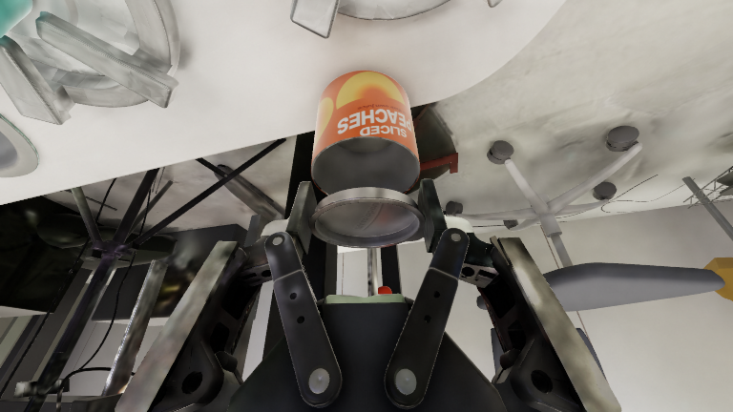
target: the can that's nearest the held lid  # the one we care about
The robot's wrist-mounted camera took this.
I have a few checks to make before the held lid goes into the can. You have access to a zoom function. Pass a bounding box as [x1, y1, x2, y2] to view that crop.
[280, 90, 480, 290]
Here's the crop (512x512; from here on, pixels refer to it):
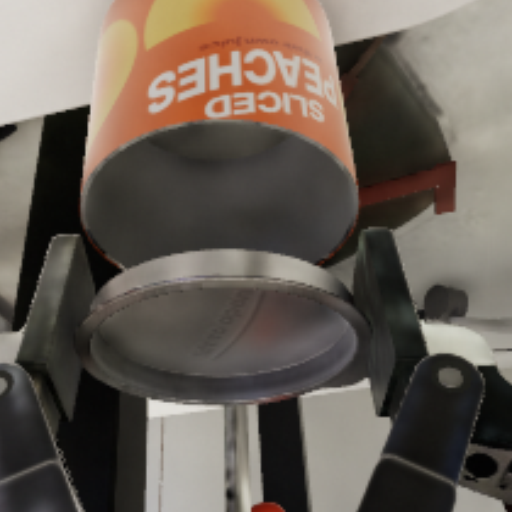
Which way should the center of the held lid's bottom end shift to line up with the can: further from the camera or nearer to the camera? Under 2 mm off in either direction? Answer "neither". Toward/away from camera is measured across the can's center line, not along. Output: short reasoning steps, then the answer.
Leading end at x=223, y=323, can at x=220, y=220
Gap along the axis ≈ 21.3 mm
Pushed straight in, it lands at x=221, y=247
Its miss has a component of 27.1 px further from the camera
Scale that way ≈ 2.49 px/mm
Offset = 27.1 / 2.49 = 10.9 mm
=> Nearer
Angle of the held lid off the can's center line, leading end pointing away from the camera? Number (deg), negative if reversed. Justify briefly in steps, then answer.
Leading end at x=223, y=323
10 mm back along its center line: x=223, y=363
If it were straight, that would be at x=224, y=363
The difference has a component of 0.2 px further from the camera
At about 1.88 px/mm, that's 0.2 / 1.88 = 0.1 mm
Its rear end leans asin(0.1 / 10) = 1° that way, so its leading end points nearer to the camera
=> -1
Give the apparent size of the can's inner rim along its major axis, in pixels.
267
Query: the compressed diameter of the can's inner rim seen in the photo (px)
166
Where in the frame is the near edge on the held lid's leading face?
x=221, y=249
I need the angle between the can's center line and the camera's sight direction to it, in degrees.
52
